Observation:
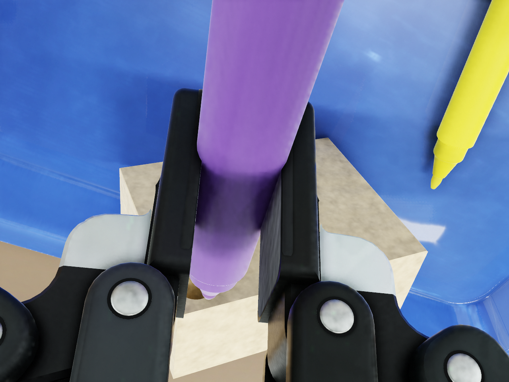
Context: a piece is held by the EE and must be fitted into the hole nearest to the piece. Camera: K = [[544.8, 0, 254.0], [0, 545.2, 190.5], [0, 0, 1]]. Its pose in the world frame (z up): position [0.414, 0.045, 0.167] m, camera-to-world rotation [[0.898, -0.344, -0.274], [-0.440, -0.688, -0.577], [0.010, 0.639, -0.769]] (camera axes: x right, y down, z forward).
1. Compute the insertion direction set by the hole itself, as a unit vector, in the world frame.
[-0.56, -0.83, 0.00]

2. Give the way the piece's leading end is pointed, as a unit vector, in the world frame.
[-0.55, -0.77, -0.32]

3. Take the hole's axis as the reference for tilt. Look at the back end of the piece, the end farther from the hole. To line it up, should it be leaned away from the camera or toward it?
Away

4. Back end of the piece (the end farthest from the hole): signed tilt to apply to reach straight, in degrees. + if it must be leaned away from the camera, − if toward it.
19°

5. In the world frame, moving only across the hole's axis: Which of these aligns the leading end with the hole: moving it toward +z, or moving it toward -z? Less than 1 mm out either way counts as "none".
-z

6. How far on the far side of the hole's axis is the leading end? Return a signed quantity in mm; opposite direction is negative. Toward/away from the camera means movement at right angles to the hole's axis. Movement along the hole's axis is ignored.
-6.5

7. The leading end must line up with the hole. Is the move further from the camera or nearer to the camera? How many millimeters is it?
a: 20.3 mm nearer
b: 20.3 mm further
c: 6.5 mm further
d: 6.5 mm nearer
c
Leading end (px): (208, 297)
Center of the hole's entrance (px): (194, 288)
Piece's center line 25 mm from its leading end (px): (216, 261)
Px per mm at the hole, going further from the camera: 2.6
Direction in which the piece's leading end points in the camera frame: [-0.15, 0.52, 0.84]
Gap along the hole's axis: 4.6 mm
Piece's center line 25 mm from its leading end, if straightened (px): (215, 234)
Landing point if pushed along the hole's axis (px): (206, 307)
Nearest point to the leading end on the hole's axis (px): (195, 278)
